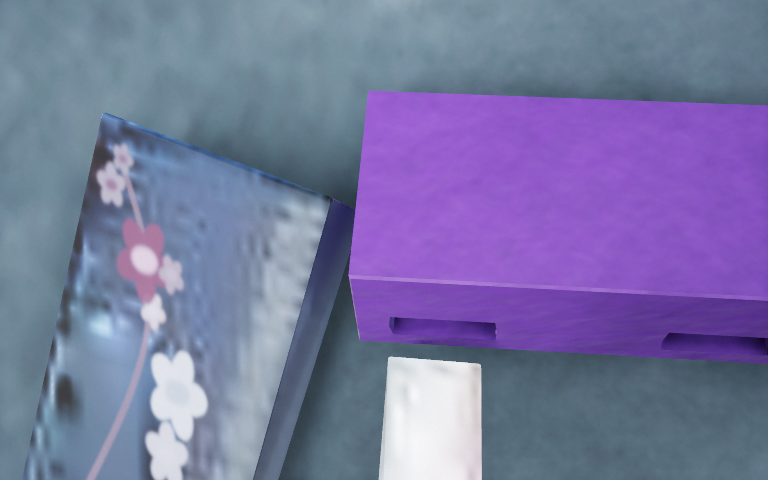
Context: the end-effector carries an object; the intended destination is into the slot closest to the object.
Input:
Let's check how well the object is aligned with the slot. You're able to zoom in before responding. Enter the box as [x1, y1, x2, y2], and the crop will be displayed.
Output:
[310, 230, 550, 470]
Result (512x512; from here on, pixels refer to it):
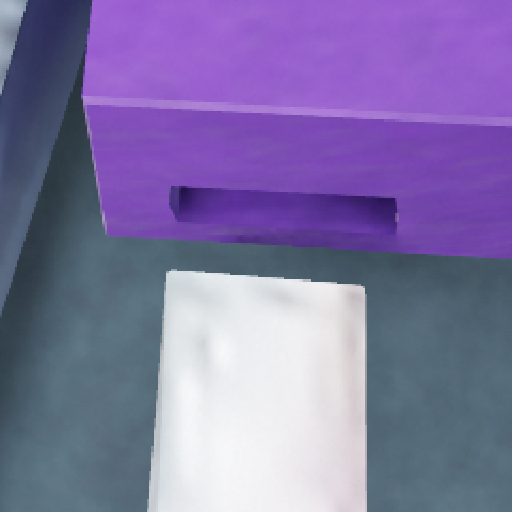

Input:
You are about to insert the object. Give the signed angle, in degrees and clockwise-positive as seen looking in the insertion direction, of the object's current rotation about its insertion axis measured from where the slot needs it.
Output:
+7°

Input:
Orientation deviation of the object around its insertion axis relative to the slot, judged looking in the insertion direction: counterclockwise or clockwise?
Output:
clockwise

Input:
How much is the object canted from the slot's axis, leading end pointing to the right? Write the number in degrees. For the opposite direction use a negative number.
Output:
-1

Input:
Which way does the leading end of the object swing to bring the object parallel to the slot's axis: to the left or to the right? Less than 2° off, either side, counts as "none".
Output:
none
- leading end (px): [264, 289]
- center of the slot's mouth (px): [283, 210]
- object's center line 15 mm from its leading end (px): [259, 436]
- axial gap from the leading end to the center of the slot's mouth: 8.6 mm
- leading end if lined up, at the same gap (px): [279, 290]
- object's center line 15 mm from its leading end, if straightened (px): [257, 437]
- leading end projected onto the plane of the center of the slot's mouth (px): [268, 209]
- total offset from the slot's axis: 1.5 mm
